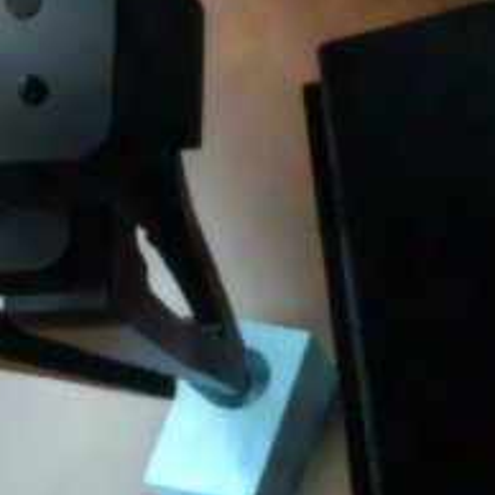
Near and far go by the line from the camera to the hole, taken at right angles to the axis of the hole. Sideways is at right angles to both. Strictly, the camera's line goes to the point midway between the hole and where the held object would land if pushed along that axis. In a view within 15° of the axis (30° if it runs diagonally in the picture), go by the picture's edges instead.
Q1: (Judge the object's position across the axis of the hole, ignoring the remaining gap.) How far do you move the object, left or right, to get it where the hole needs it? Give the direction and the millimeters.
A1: 3 mm right
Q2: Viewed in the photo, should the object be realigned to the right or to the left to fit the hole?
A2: Right
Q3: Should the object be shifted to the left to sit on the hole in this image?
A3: No
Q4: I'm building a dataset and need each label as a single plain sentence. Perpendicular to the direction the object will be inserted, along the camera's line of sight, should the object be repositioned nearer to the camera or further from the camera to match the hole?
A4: It should be repositioned further from the camera.
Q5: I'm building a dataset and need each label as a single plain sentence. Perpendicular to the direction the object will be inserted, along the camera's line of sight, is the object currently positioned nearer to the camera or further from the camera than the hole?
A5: It is positioned nearer to the camera.
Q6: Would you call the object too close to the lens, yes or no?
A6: Yes
